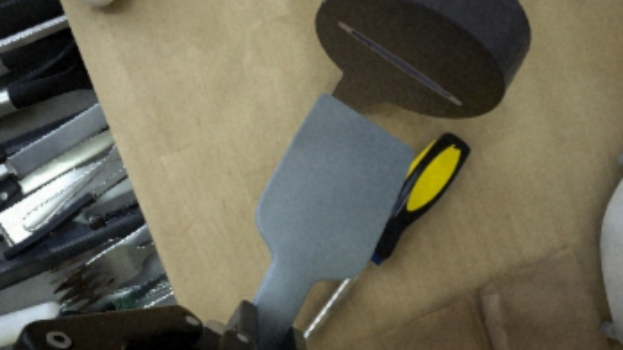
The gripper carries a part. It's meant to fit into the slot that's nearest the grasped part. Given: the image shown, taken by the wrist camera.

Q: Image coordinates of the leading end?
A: [370, 120]
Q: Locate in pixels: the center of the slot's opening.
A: [401, 64]
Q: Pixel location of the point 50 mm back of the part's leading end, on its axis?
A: [325, 211]
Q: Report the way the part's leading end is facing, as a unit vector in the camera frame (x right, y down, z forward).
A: [0.46, -0.86, 0.22]
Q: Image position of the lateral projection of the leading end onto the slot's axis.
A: [369, 120]
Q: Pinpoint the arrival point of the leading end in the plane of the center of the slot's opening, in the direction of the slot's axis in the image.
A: [402, 64]
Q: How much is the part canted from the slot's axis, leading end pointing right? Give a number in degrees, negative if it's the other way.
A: -3
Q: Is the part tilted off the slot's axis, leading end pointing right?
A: No
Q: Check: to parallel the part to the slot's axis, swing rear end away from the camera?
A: Yes
